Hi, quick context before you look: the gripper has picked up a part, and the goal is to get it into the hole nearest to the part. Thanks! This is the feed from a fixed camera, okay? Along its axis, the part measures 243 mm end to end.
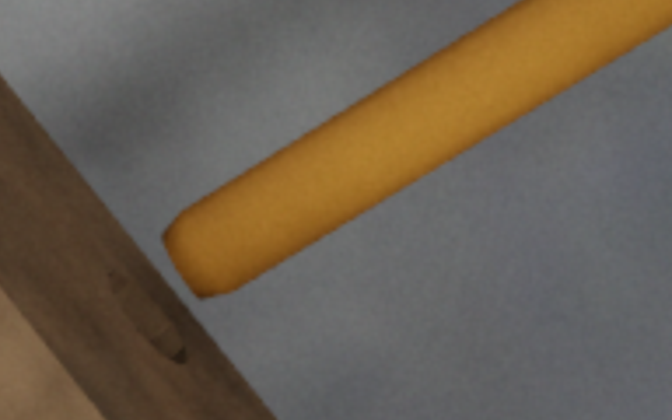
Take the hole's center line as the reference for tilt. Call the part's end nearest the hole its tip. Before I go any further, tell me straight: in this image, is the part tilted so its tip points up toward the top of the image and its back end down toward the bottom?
Yes

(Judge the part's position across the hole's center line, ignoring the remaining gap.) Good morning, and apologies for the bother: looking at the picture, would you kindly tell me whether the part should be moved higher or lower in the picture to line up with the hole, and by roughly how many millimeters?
Lower, by 1.1 mm

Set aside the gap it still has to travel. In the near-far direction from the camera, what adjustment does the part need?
Move it nearer the camera.

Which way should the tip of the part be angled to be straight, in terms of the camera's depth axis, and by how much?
Away from the camera, 5°
